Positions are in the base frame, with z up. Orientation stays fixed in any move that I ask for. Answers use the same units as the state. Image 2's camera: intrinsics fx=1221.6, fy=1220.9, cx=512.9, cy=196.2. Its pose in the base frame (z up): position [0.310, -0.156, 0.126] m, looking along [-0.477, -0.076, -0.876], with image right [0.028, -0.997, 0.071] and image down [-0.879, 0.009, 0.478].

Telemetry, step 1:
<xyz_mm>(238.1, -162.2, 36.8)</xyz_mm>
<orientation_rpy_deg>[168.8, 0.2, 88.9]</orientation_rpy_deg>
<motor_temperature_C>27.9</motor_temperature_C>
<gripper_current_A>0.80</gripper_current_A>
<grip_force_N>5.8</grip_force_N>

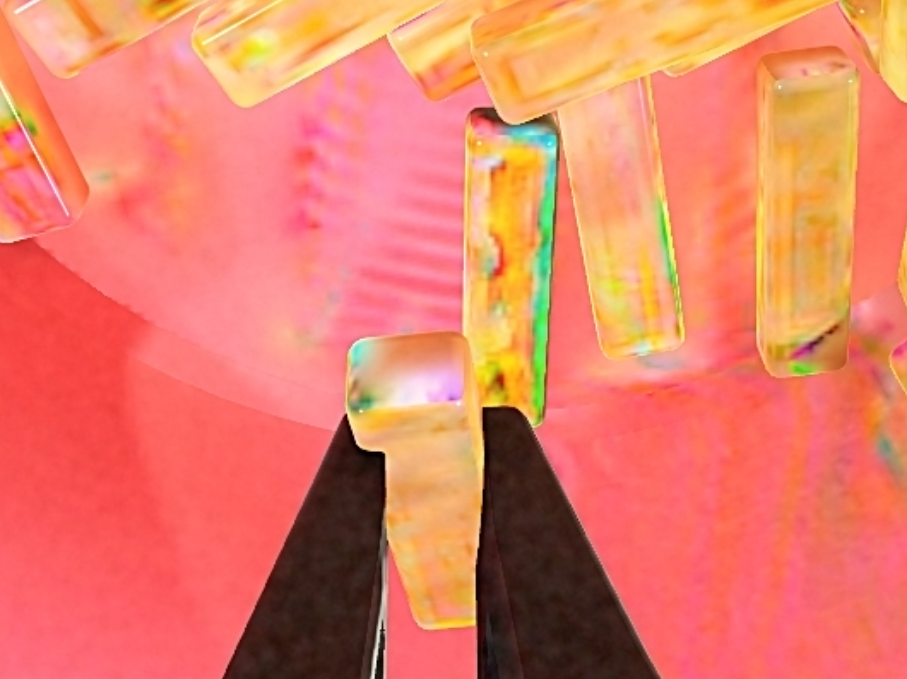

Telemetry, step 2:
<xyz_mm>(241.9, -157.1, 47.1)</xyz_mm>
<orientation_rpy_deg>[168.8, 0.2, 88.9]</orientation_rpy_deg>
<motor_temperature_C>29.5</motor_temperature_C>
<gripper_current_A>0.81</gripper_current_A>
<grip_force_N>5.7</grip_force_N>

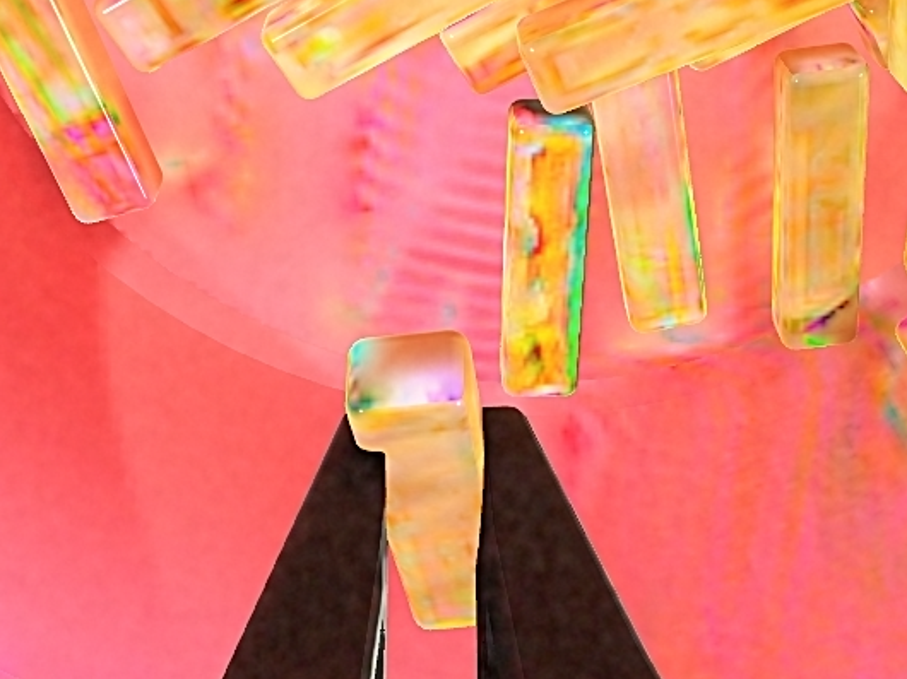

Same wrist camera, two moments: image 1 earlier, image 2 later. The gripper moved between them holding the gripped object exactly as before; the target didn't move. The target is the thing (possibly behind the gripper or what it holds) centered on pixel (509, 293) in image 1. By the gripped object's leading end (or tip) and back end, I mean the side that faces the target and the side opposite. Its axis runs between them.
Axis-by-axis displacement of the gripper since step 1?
(3.8, 5.1, 10.3)
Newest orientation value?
[168.8, 0.2, 88.9]
